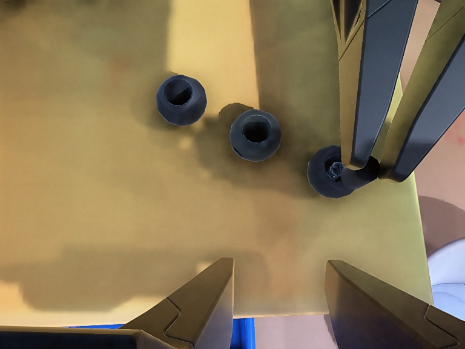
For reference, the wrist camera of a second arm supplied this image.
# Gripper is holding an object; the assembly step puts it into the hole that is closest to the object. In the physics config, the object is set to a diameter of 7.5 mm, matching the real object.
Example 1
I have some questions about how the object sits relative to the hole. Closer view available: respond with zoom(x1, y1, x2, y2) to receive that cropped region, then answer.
zoom(310, 140, 410, 240)
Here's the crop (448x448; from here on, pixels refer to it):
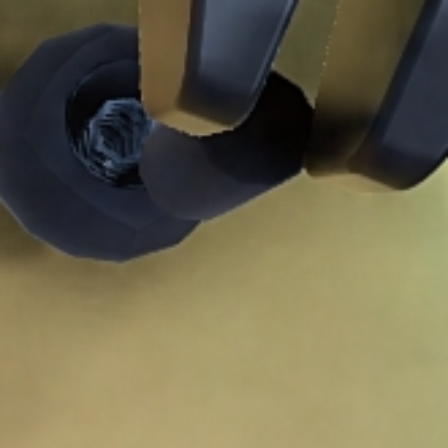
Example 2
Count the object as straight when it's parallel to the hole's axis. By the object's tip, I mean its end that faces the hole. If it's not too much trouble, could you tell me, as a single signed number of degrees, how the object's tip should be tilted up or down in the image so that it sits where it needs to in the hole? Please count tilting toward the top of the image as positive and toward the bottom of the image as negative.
+2°
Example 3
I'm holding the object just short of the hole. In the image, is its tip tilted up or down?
Down
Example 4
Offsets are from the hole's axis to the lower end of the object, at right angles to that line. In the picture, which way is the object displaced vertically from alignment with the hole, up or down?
Down
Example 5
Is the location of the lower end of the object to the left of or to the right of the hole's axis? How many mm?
3.1 mm right
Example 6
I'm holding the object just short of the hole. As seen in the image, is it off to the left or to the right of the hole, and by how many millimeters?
To the right, 3.1 mm
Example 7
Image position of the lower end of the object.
(192, 167)
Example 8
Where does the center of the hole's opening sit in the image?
(133, 122)
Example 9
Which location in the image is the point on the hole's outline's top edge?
(130, 59)
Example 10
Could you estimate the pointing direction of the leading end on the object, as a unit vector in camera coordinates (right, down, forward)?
[0.00, 0.22, 0.98]
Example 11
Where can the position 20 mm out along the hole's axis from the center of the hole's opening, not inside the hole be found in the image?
(227, 52)
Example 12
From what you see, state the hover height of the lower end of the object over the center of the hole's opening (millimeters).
2.6
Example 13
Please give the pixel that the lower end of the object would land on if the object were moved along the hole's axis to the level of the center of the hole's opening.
(180, 174)
